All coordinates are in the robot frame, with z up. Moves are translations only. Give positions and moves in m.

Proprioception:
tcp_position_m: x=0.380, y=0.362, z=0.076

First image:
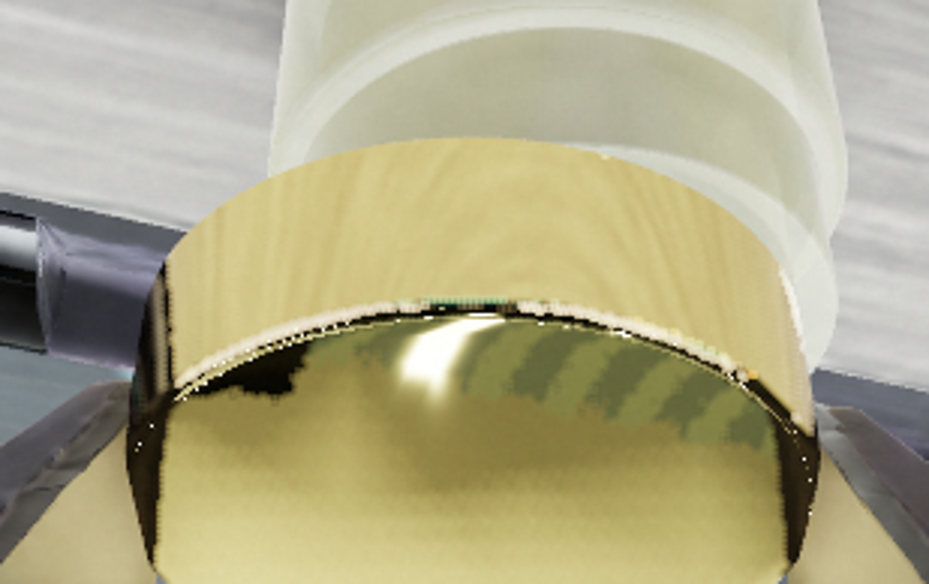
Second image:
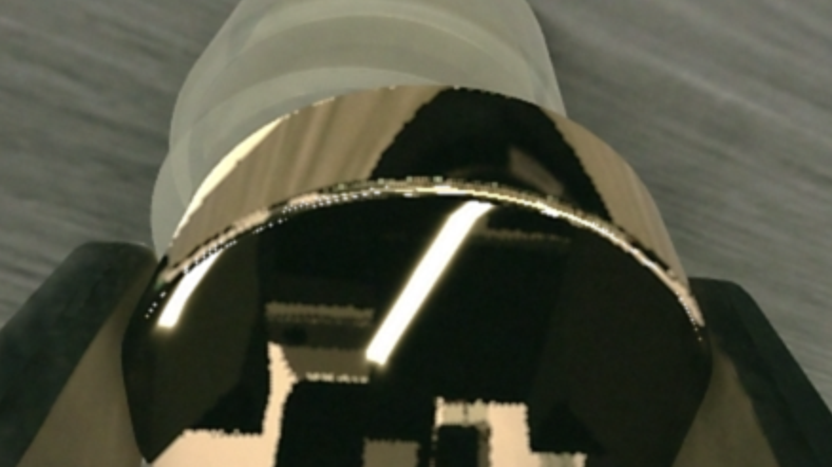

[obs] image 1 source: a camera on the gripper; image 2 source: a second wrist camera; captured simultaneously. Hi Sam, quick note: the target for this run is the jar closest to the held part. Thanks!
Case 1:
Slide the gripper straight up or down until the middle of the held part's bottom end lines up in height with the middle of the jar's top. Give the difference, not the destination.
x=0.000, y=0.000, z=-0.004
